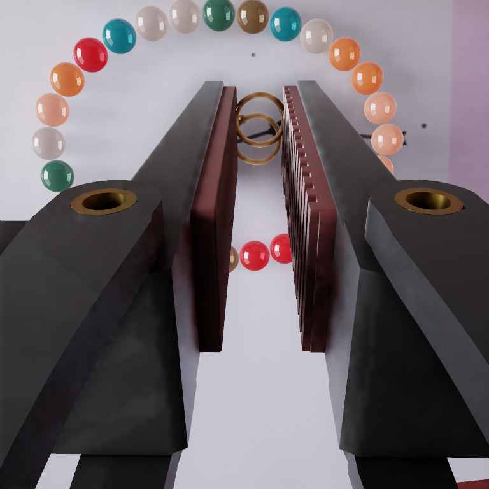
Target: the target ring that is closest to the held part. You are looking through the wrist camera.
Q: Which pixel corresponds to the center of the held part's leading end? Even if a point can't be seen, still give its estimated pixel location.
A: [261, 119]
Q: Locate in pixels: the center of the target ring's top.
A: [256, 137]
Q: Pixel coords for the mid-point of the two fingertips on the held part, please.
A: [259, 132]
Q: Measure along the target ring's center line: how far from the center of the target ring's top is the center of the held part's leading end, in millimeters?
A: Unclear from nearly end-on: roughly 0 to 8 mm. A look from the side would settle it.
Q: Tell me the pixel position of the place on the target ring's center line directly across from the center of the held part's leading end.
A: [257, 137]
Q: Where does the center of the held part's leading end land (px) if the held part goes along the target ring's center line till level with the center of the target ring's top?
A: [259, 120]
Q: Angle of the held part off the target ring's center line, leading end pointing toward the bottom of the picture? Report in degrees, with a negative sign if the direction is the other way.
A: -3
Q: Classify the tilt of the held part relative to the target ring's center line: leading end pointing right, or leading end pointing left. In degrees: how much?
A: 5 degrees right
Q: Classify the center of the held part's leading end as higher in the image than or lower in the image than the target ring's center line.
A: Higher
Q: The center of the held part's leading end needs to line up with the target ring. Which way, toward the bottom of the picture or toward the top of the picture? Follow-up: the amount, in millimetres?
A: 4.2 mm down
